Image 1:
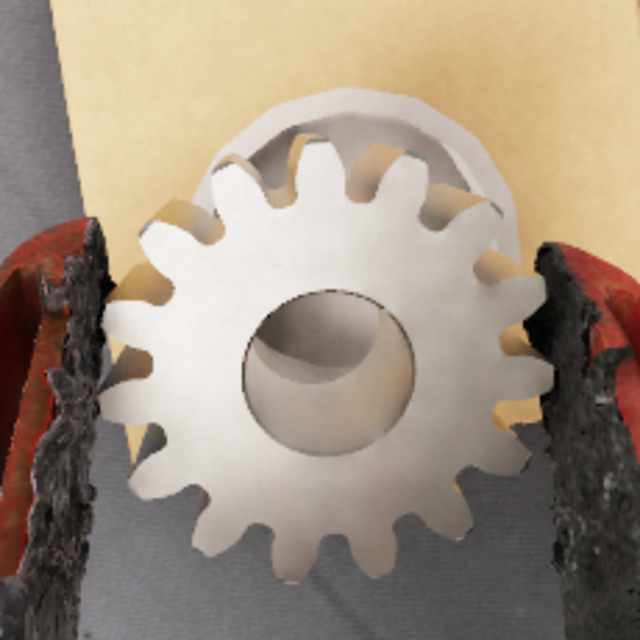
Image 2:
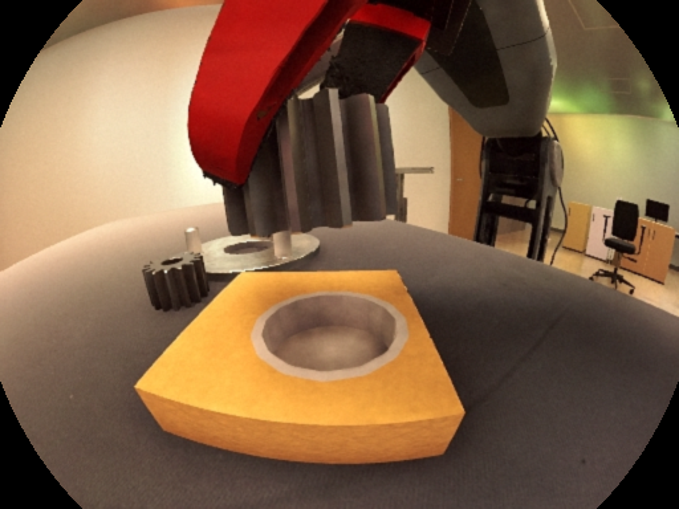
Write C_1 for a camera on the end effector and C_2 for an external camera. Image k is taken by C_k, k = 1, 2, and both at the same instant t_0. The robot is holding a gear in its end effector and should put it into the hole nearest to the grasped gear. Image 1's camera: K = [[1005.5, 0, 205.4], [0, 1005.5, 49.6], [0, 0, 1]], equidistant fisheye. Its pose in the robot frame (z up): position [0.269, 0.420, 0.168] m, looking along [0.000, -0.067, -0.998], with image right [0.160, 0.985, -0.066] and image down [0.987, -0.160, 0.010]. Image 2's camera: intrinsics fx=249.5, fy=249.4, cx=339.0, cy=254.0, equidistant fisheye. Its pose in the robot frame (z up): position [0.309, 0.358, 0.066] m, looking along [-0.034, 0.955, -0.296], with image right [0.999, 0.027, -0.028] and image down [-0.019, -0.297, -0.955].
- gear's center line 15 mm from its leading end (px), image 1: [321, 349]
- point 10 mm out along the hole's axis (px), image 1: [358, 275]
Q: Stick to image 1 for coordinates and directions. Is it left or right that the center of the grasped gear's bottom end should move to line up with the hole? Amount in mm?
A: 7.3 mm right
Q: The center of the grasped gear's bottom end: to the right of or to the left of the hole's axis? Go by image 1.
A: left
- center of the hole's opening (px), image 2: [329, 324]
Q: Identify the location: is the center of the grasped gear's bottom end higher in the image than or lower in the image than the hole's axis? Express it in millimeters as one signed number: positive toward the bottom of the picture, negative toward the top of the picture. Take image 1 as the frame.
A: -0.9
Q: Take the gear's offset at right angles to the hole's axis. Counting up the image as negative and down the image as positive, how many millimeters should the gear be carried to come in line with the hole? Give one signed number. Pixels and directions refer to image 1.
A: +0.9 mm
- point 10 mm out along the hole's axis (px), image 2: [327, 297]
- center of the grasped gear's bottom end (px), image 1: [313, 320]
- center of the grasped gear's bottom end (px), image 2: [313, 218]
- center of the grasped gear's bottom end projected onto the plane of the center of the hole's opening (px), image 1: [303, 254]
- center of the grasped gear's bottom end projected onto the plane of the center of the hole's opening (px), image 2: [321, 337]
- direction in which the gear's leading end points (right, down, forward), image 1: [0.05, 0.07, 1.00]
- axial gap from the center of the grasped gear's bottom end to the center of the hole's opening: 35.7 mm
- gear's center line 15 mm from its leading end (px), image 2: [306, 159]
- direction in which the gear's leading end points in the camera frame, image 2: [0.10, 0.96, 0.26]
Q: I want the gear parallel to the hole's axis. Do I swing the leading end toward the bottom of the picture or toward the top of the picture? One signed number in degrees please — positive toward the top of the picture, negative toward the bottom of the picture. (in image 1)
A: 5
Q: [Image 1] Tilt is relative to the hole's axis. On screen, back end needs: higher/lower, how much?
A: Lower, 5°
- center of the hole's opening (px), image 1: [352, 260]
